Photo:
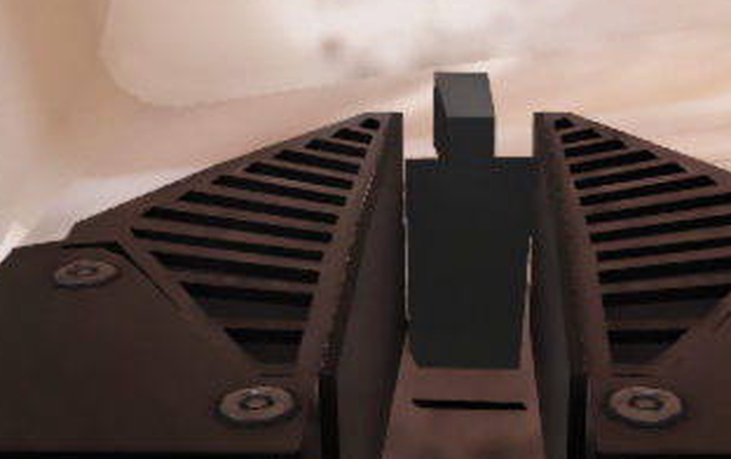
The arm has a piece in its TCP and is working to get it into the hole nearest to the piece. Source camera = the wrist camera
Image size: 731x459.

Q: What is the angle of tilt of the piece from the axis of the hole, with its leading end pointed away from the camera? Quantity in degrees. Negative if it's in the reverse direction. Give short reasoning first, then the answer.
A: If it were straight, the piece would be seen about 61° from end-on
It's seen about 47° from end-on
Its back end leans 61 - 47 = 14° nearer to the camera, so its leading end points further from the camera
So: +14
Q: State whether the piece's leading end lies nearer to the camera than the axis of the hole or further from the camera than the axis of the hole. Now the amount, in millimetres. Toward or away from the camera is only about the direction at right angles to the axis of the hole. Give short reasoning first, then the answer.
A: Leading end at (465, 370), hole at (469, 405)
Gap along the axis ≈ 6.2 mm
Pushed straight in, it lands at (465, 413)
Its miss has a component of 8.2 px nearer to the camera
Scale that way ≈ 4.09 px/mm
Offset = 8.2 / 4.09 = 2.0 mm
So: 2.0 mm nearer
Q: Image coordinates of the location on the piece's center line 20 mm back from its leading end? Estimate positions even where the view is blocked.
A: (466, 242)
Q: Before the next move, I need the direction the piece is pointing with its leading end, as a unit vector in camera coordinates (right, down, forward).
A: [-0.01, 0.80, 0.60]
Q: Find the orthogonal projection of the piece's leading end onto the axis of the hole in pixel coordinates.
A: (469, 363)
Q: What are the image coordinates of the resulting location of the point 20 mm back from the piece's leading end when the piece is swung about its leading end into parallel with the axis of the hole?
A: (464, 222)
